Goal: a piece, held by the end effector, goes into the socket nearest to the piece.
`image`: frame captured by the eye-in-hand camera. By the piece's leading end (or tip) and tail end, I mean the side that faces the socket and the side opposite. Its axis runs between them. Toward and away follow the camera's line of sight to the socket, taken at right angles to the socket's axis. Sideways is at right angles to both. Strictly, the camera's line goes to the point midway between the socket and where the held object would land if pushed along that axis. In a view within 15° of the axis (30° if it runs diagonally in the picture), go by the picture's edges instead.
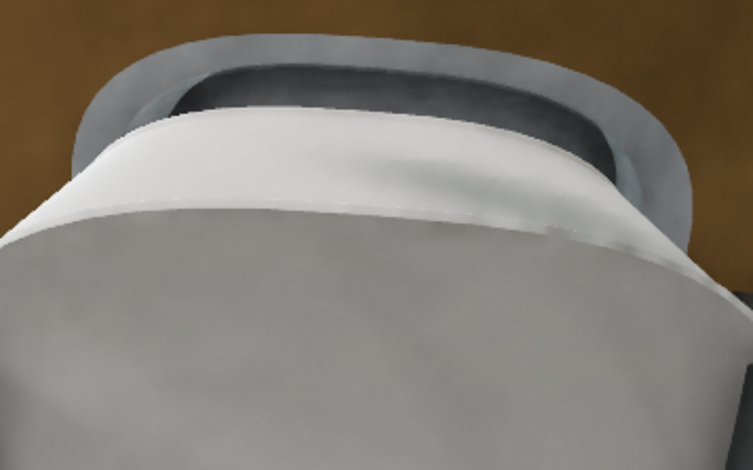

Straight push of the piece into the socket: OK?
No. Tilt the piece's tail end 7 deg left, pivoting on its leading end. Then guide it straight in.
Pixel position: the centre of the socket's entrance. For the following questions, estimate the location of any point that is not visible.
x=366, y=231
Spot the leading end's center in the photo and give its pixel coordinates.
x=351, y=267
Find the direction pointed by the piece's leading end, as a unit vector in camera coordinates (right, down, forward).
[0.03, -0.39, 0.92]
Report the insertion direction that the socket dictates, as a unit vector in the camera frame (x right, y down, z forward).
[0.14, -0.34, 0.93]
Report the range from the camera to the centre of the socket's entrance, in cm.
12.9 cm
